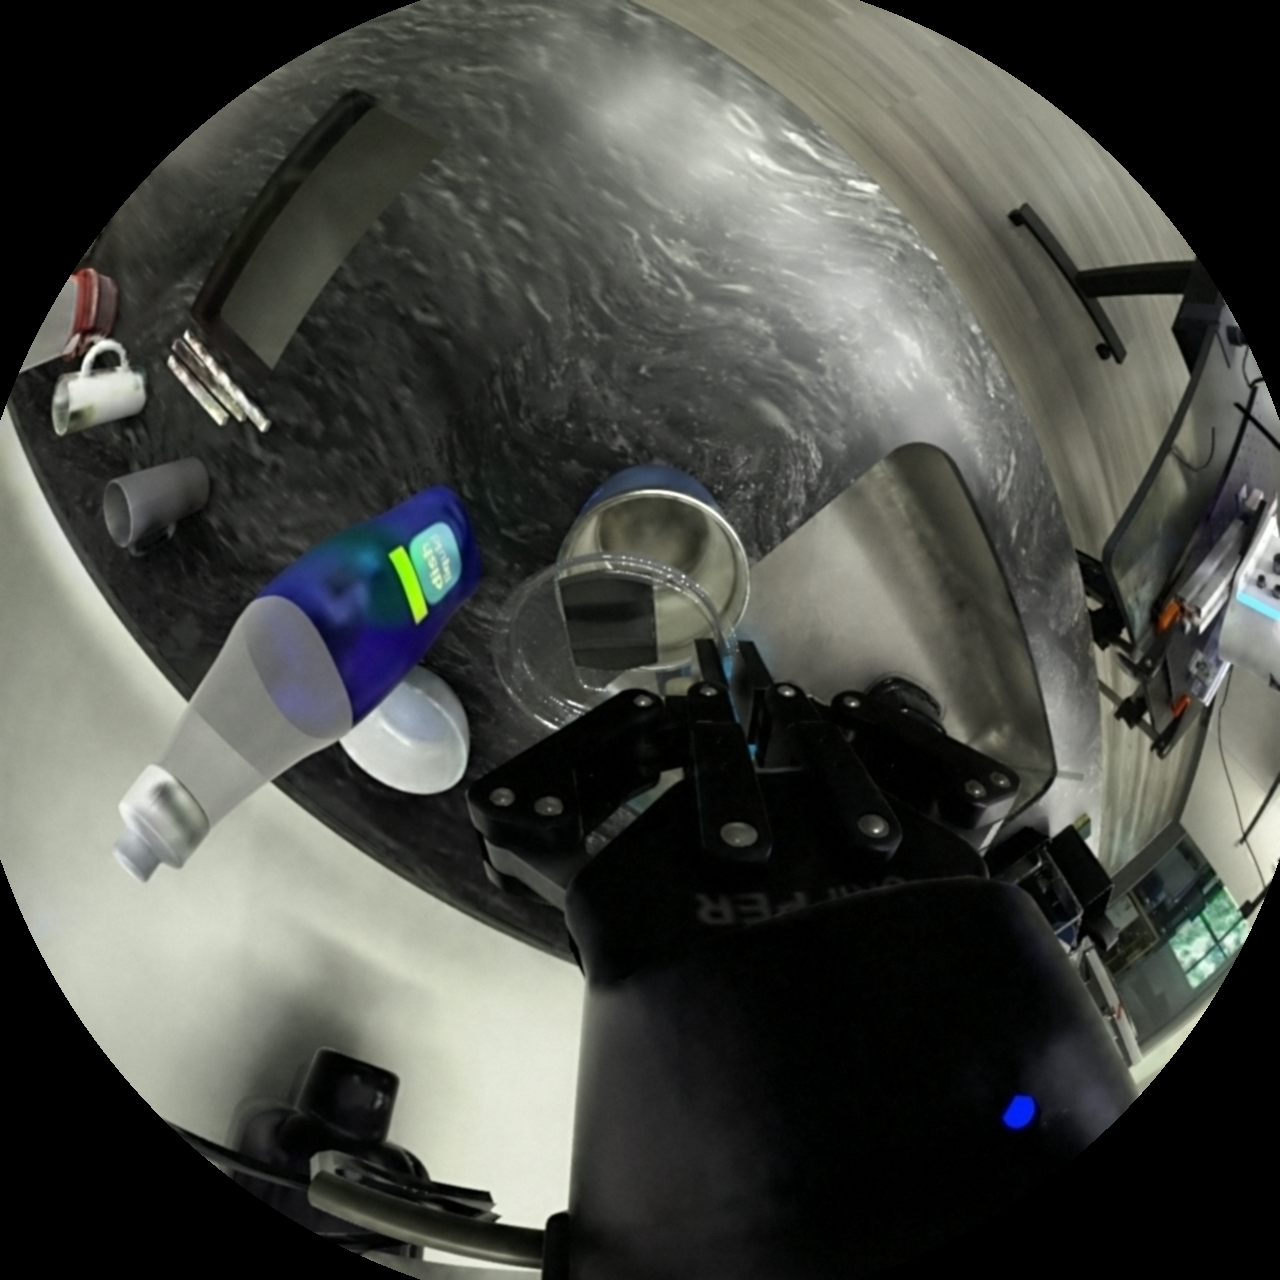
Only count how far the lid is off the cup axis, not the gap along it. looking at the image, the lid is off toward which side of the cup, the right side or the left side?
the left side

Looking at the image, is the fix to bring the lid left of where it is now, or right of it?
The fix is to bring it right.

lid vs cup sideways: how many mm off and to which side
14.1 mm, left

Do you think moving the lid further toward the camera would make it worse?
No

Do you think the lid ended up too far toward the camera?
No

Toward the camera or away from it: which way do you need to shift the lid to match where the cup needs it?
Toward

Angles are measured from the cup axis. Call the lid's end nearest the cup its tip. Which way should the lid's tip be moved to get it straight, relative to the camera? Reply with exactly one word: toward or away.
away

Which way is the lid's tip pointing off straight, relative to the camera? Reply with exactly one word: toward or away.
toward

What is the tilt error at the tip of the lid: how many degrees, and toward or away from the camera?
10° toward the camera
